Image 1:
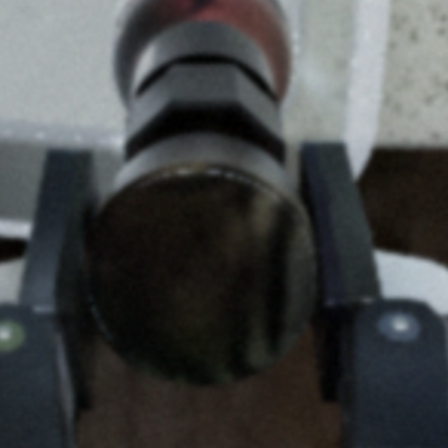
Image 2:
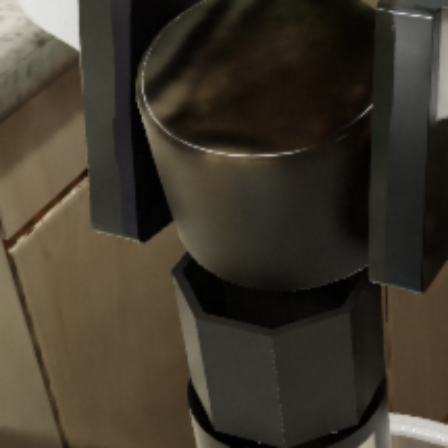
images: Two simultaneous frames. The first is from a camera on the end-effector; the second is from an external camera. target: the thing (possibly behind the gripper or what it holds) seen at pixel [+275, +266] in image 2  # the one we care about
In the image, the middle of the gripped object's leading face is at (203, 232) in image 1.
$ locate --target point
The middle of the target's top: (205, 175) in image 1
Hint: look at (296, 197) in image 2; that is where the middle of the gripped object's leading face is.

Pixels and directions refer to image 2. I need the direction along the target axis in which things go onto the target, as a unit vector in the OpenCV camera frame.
[-0.02, 0.76, 0.65]
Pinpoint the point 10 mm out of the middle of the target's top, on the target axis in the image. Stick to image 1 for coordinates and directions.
(205, 200)
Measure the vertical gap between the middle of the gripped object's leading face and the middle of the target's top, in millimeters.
6.8 mm
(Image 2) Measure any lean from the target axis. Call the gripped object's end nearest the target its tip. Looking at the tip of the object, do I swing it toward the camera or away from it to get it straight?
Toward
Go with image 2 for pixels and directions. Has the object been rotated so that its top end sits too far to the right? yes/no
no
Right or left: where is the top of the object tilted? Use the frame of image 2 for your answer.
left
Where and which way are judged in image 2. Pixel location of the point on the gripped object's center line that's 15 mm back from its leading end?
(280, 121)
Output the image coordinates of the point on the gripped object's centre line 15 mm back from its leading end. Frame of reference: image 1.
(202, 260)
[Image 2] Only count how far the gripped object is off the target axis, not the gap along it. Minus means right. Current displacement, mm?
-4.0 mm
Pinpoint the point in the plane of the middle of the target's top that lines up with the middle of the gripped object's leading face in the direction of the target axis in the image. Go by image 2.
(300, 235)
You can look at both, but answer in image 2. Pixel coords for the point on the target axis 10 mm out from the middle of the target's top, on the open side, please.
(269, 209)
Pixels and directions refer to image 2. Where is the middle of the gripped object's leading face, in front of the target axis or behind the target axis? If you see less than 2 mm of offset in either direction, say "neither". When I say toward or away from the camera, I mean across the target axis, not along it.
behind
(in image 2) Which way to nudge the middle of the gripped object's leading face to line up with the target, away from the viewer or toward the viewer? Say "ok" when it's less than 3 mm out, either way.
toward
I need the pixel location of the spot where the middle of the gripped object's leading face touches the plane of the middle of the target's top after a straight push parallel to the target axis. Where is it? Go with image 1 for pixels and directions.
(203, 214)
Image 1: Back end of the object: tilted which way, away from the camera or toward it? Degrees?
Toward the camera, 11°
